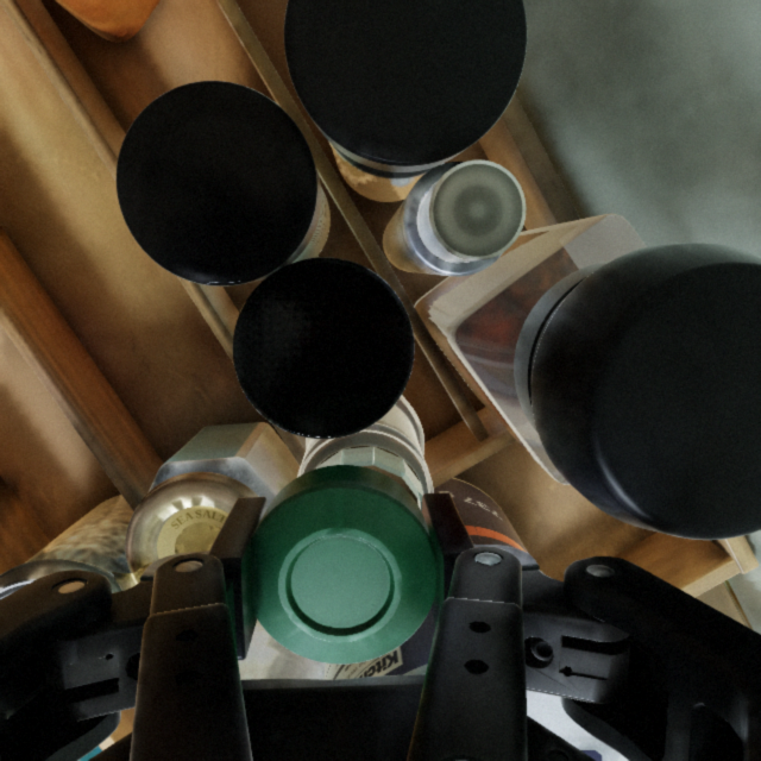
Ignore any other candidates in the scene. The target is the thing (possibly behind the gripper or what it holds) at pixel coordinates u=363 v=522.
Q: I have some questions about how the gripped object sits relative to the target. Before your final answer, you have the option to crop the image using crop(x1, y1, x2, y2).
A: crop(120, 350, 440, 670)
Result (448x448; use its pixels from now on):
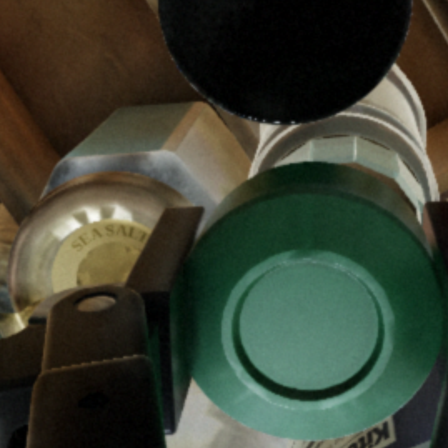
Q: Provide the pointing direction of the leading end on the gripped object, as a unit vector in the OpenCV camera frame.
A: [-0.02, -0.18, 0.98]
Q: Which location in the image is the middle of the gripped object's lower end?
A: [313, 275]
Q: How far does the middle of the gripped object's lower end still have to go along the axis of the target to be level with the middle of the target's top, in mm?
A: 21 mm
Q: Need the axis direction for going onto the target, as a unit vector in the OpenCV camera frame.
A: [-0.03, -0.17, 0.98]
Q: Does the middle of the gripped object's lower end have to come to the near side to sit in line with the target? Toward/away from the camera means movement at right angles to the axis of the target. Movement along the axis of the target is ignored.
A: No
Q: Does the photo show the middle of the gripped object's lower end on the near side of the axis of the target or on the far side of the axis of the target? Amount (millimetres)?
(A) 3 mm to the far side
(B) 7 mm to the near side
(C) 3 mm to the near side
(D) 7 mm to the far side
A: C
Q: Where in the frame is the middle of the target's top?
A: [341, 242]
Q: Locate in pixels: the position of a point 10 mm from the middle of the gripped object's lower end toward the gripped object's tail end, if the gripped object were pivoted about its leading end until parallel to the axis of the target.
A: [312, 303]
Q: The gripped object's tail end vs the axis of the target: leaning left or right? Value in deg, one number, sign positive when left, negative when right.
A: +1
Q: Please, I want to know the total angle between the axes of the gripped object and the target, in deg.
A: 1
